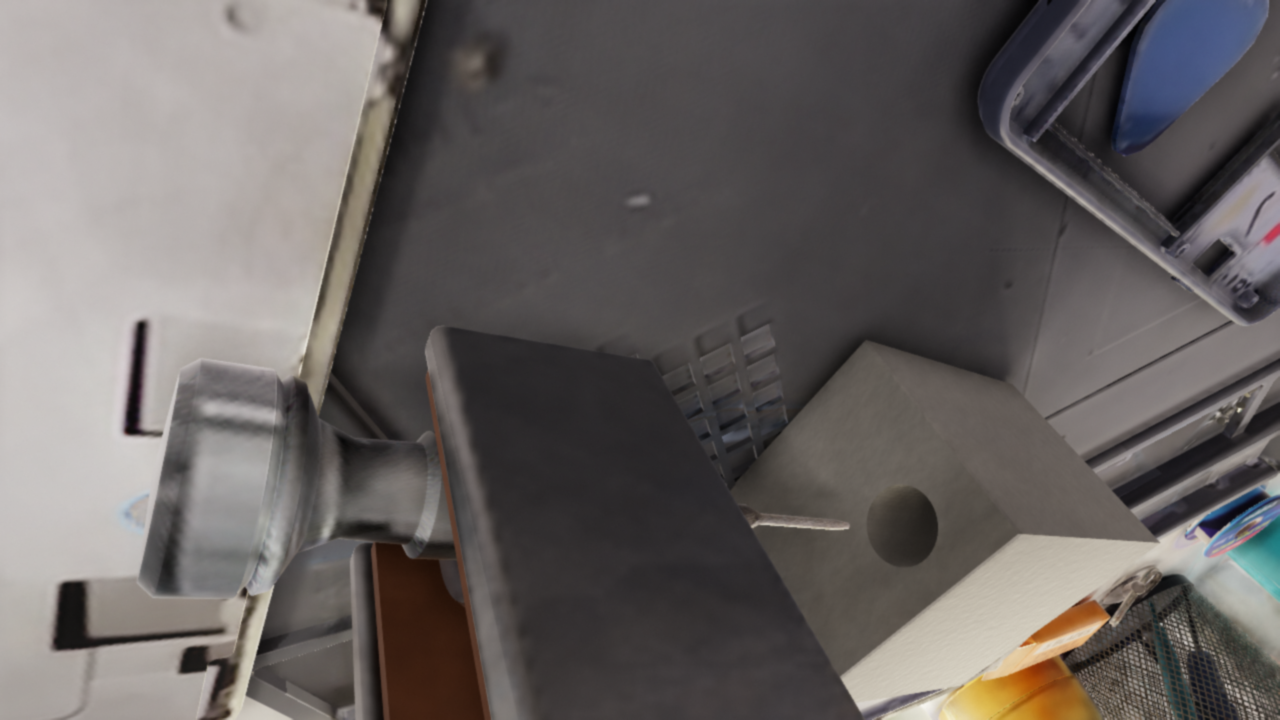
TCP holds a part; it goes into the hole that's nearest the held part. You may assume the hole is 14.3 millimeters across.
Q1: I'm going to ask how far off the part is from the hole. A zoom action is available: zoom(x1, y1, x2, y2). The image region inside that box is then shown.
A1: zoom(630, 280, 1070, 720)
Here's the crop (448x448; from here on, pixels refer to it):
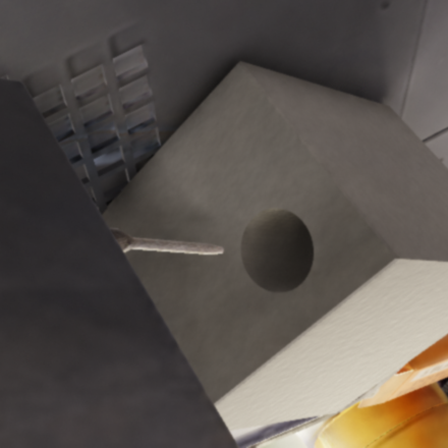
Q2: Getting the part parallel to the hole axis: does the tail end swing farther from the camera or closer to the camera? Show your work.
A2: Leading end at [222, 250]
10 mm back along its center line: [174, 246]
If it were straight, that would be at [180, 247]
The difference has a component of 6.2 px farther from the camera
At about 5.45 px/mm, that's 6.2 / 5.45 = 1.1 mm
Its tail end leans asin(1.1 / 10) = 6° that way, so its leading end points closer to the camera
Final answer: closer
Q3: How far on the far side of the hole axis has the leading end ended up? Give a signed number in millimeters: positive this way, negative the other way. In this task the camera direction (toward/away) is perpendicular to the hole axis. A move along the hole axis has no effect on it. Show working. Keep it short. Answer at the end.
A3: Leading end at [222, 250], hole at [275, 249]
Gap along the axis ≈ 21.4 mm
Pushed straight in, it lands at [300, 254]
Its miss has a component of 24.7 px closer to the camera
Scale that way ≈ 5.26 px/mm
Offset = 24.7 / 5.26 = 4.7 mm
Final answer: -4.7
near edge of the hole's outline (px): [314, 252]
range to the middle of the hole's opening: 14.7 cm
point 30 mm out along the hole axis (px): [161, 242]
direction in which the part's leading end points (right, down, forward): [0.84, 0.17, 0.51]
